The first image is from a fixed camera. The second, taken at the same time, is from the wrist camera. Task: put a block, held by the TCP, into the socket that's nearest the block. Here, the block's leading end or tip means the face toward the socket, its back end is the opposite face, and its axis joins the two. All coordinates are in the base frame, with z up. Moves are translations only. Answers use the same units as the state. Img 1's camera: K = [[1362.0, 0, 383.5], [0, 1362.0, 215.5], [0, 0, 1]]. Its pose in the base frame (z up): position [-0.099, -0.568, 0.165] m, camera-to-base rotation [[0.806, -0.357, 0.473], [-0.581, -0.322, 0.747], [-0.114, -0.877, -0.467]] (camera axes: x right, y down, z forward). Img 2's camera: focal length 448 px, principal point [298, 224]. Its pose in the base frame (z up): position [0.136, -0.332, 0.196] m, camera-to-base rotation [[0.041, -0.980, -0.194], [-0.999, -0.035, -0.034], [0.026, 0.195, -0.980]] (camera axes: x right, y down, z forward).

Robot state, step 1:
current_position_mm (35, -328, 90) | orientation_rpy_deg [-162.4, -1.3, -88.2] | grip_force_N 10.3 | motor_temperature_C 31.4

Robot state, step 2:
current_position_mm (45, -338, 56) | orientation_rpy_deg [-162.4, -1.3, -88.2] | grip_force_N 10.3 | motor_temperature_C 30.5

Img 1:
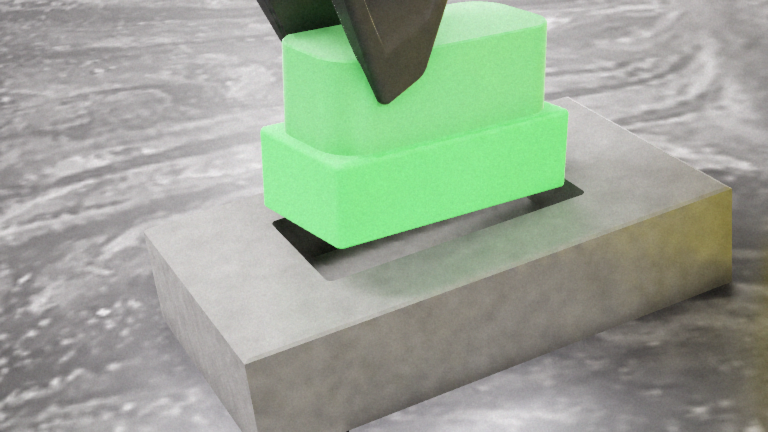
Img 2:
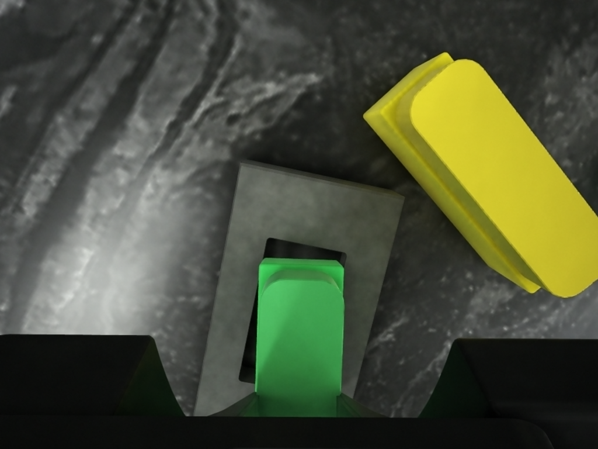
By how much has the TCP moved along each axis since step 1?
(10, -10, -34)
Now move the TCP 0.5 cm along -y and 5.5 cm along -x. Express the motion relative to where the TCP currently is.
(-55, -5, 0)
